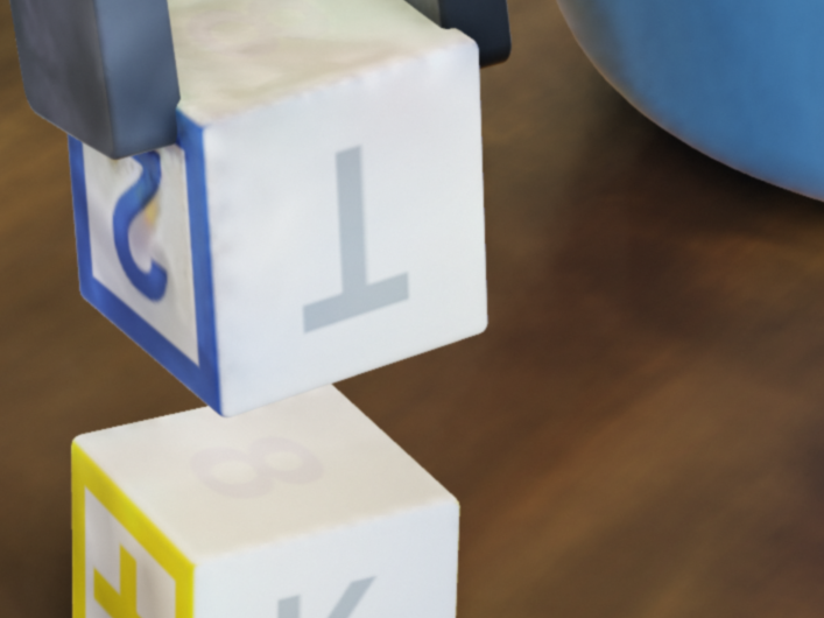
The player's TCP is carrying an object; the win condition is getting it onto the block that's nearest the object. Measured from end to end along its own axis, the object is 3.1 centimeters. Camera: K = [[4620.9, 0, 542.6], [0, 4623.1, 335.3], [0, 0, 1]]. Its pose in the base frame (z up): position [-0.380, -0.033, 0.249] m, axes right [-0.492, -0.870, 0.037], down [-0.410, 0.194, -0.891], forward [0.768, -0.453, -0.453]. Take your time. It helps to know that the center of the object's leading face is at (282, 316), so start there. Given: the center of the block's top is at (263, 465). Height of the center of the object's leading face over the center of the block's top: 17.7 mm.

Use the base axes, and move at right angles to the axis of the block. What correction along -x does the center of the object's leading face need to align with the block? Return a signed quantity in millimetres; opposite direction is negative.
-2.6

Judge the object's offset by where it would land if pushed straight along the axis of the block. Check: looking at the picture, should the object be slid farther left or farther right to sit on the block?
Farther left
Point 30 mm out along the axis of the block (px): (266, 192)

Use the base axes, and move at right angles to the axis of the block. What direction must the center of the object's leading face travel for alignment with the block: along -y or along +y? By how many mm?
0.6 mm +y
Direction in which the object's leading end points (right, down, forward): [0.02, 0.87, 0.49]

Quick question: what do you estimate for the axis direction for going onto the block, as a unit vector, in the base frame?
[0.00, 0.00, -1.00]
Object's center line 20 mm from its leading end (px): (271, 132)
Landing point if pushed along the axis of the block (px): (280, 476)

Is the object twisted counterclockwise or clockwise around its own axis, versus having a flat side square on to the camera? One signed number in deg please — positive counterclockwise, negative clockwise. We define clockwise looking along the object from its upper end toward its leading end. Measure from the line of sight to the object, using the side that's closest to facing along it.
28

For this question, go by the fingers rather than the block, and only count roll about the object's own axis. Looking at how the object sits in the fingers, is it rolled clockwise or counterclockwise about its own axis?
Counterclockwise

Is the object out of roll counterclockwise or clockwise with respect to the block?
Counterclockwise

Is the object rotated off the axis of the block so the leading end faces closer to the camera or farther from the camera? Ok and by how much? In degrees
2° farther

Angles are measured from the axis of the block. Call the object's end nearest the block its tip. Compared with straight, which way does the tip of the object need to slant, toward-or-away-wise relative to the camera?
Toward the camera

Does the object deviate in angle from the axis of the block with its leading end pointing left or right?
Right

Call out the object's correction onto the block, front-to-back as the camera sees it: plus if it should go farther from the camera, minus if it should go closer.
+2.1 mm

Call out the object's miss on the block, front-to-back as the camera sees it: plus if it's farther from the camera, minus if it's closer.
-2.1 mm
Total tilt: 4°
